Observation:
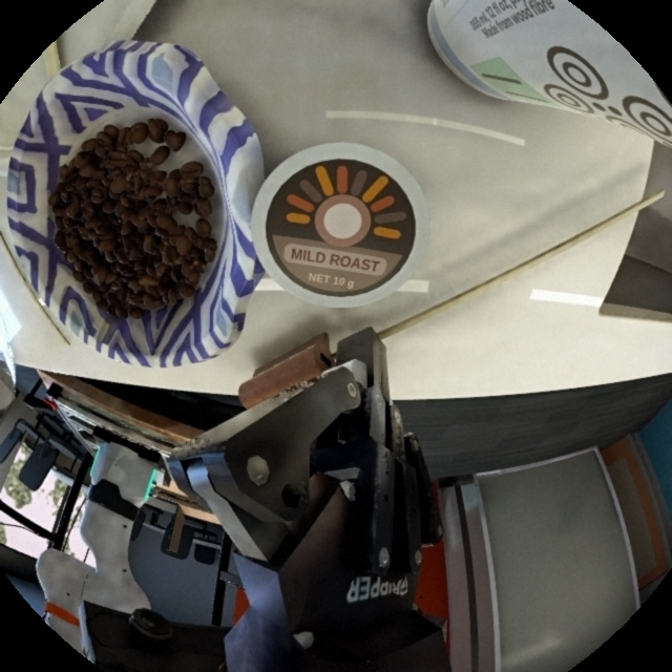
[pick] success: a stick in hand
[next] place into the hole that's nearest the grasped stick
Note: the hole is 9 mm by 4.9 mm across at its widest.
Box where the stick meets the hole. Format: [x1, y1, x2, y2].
[270, 300, 380, 410]
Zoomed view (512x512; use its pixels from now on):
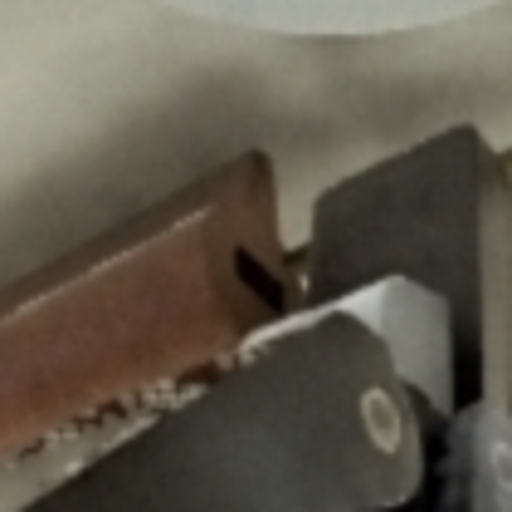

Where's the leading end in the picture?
(295, 267)

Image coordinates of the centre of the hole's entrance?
(260, 281)

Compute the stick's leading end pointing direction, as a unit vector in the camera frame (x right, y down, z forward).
[-0.81, 0.41, 0.41]

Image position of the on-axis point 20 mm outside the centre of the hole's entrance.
(412, 205)

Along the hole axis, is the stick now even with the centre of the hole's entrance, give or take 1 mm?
Yes

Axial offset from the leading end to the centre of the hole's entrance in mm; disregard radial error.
0.2 mm

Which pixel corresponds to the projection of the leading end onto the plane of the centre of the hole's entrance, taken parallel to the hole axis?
(293, 268)

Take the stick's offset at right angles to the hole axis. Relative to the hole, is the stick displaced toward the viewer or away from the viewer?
Away from the viewer

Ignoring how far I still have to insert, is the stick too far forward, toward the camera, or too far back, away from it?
It's too far back.

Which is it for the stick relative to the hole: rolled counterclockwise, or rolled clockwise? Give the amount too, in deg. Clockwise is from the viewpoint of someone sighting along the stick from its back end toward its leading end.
Hard to tell from this view: somewhere between 2° counterclockwise and 46° counterclockwise. A closer look or another angle would help.

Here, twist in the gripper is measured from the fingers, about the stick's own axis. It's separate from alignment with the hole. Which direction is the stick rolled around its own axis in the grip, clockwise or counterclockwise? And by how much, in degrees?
Hard to tell from this view: somewhere between 0° and 45° counterclockwise. A closer look or another angle would help.
